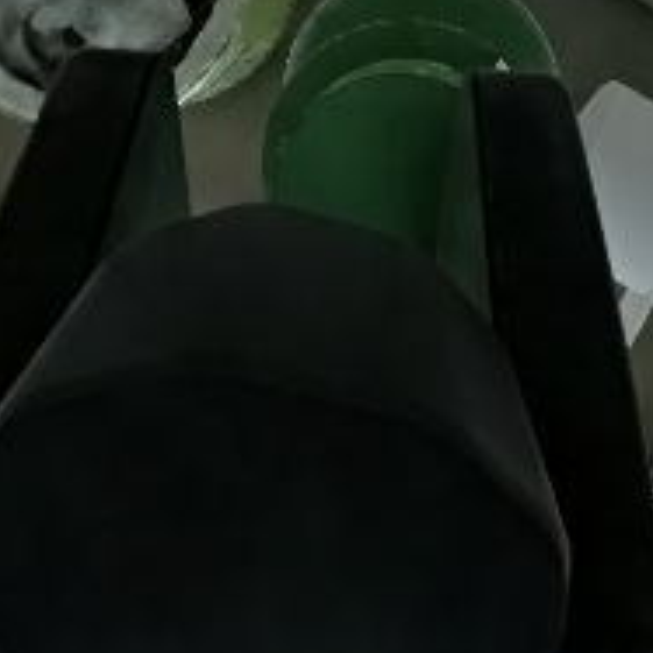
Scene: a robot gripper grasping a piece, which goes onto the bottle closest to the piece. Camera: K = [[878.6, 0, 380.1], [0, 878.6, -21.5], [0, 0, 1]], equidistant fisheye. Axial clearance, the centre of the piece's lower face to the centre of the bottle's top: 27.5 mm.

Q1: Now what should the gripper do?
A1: Tilt the piece's back end 4 degrees to the left and 8 degrees toward the top of the picture, pivoting on its leading end. Shift the piece 4.3 mm to the right and 5.1 mm toward the top of the picture. Then slide it straight on.

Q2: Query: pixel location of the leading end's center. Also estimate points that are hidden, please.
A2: (281, 413)

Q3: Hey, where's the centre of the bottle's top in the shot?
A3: (398, 201)

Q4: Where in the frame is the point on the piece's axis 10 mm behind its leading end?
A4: (257, 548)

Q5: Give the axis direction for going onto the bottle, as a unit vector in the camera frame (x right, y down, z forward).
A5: [0.07, 0.05, 1.00]

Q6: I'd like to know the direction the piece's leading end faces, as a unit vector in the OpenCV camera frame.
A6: [0.00, -0.10, 1.00]

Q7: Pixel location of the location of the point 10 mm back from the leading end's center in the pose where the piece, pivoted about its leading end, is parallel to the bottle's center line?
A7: (236, 518)

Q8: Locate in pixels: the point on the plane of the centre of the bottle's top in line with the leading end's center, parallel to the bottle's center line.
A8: (343, 264)
